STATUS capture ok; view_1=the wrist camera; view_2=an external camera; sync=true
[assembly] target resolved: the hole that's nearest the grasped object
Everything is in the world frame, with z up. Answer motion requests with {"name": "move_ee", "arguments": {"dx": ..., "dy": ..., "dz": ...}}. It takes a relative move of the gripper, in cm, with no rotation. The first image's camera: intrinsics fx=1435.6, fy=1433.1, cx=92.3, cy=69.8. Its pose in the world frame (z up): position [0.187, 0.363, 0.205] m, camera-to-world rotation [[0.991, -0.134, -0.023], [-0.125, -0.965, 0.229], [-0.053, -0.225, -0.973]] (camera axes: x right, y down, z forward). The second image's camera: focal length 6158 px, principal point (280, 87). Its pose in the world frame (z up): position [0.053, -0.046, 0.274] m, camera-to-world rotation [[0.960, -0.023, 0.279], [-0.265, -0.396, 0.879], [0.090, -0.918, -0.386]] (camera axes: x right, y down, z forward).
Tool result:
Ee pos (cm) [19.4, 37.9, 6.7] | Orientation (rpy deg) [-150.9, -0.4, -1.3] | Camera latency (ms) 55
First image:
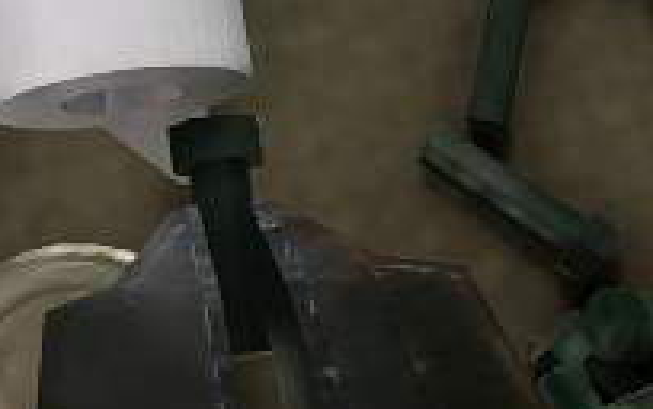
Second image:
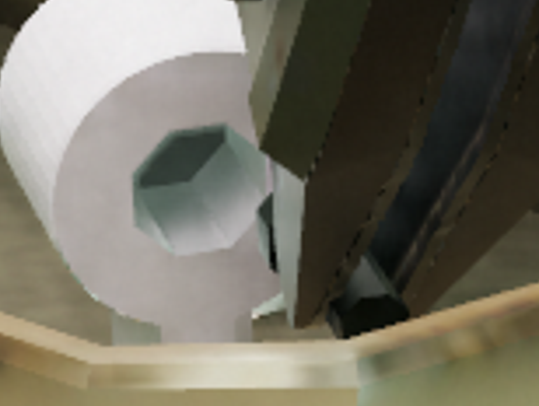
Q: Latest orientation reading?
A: [-150.9, -0.4, -1.3]
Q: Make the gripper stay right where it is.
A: {"name": "move_ee", "arguments": {"dx": 0.0, "dy": 0.0, "dz": 0.0}}
